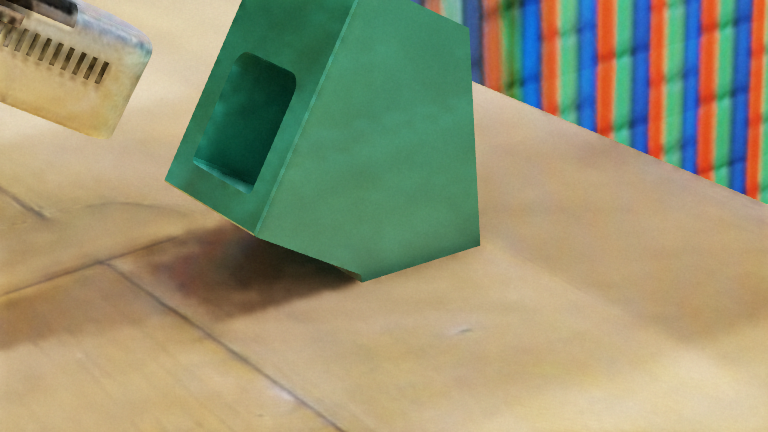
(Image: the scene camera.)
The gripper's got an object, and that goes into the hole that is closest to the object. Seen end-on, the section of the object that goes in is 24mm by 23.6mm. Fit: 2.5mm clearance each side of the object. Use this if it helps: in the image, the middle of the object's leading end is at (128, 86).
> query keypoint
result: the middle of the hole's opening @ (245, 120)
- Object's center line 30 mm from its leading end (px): (12, 39)
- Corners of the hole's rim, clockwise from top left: (240, 47), (301, 76), (249, 196), (191, 162)
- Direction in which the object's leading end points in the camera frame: [0.74, 0.29, 0.61]
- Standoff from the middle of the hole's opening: 32 mm
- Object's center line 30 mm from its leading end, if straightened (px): (11, 39)
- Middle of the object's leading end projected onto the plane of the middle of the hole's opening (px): (242, 131)

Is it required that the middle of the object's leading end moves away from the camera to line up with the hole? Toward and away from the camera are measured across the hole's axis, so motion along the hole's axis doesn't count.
Yes

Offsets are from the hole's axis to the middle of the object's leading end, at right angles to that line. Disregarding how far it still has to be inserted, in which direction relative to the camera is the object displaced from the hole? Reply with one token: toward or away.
toward

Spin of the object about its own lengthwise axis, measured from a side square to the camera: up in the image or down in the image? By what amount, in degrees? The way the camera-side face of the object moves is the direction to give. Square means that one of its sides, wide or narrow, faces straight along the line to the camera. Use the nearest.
Down, 9 degrees

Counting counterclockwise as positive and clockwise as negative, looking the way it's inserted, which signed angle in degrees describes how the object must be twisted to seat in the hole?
5°

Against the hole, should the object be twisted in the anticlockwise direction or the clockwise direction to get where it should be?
anticlockwise

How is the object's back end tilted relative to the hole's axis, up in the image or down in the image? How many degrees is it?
0 degrees
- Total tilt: 1 degree
